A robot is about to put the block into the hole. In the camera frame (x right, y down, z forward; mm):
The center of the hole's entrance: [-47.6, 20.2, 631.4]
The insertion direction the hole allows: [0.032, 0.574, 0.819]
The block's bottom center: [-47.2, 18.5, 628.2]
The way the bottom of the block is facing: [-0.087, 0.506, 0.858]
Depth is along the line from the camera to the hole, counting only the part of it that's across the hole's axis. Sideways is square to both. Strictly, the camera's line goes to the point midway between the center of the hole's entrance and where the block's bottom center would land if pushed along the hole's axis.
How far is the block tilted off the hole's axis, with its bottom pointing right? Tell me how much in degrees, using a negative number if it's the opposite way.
-6
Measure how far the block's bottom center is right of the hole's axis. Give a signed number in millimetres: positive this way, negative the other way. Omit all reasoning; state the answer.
+0.4
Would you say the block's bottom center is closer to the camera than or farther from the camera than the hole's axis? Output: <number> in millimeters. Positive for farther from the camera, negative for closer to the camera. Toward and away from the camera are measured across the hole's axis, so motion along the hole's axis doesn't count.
-0.6
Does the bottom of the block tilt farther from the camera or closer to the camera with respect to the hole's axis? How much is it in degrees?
6° farther
